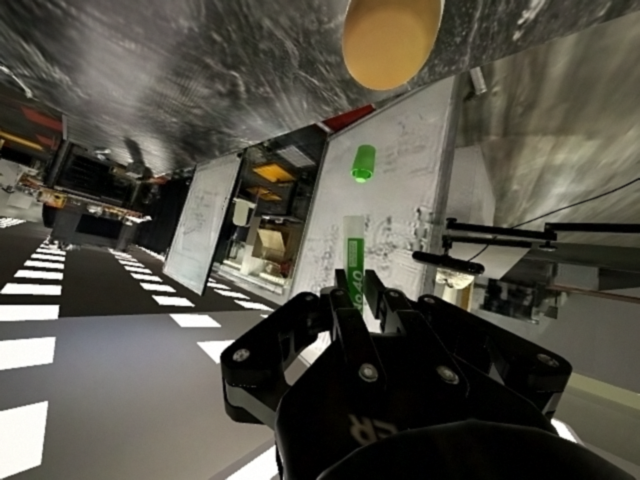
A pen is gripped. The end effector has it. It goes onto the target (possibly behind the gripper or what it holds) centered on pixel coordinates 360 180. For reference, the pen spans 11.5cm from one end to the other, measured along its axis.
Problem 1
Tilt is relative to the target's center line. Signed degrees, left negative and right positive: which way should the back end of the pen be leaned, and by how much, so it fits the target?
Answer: -11°
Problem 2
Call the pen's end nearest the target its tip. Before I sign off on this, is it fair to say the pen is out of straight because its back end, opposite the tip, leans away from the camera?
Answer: Yes
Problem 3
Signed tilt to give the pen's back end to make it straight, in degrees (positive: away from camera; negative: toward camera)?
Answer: -5°
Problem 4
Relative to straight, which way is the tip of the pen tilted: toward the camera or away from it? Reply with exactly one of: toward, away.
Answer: toward
